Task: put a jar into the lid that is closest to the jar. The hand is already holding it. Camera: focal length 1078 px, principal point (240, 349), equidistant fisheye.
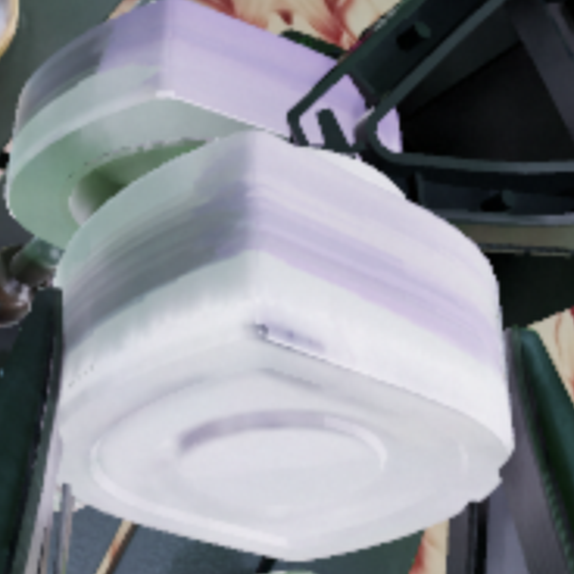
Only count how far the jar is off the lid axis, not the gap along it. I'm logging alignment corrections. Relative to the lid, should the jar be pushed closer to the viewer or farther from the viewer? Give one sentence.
It should be pushed farther from the viewer.
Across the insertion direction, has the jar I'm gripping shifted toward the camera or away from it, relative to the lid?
It has shifted toward the camera.
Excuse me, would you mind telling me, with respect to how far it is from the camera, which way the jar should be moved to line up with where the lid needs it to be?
Farther from the camera
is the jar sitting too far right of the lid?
yes
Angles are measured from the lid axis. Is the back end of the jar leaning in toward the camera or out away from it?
toward
